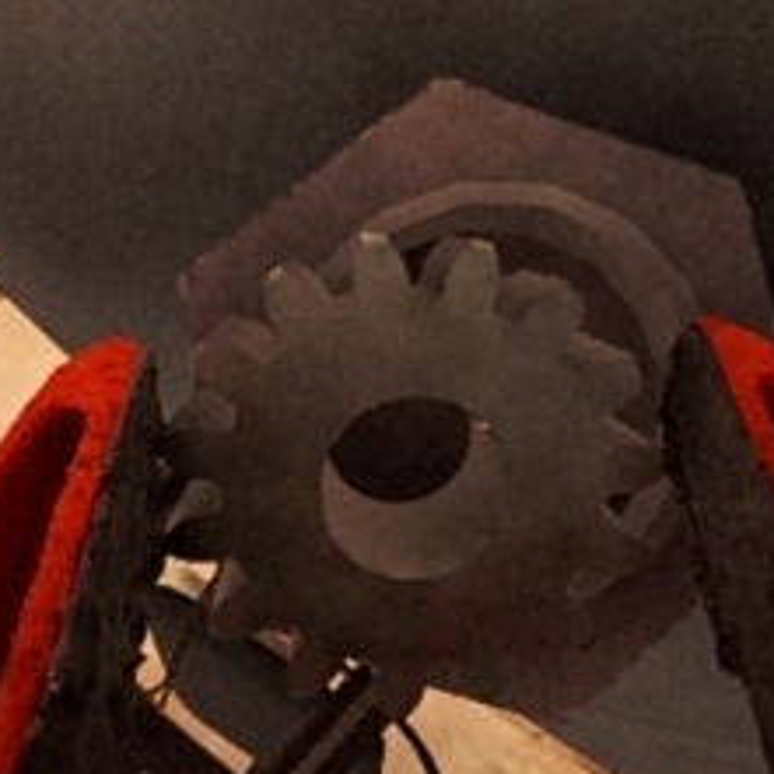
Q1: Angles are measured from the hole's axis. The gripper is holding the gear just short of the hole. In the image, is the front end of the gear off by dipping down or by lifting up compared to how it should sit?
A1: up
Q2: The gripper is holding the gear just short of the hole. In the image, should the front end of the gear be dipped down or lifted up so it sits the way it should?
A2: down
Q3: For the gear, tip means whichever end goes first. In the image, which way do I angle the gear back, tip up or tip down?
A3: Tip down
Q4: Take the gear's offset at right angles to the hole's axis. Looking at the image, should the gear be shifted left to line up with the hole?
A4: No
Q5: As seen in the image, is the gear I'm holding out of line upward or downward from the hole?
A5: downward
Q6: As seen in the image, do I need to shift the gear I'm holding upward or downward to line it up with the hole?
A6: upward
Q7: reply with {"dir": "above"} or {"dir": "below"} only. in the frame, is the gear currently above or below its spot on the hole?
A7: {"dir": "below"}
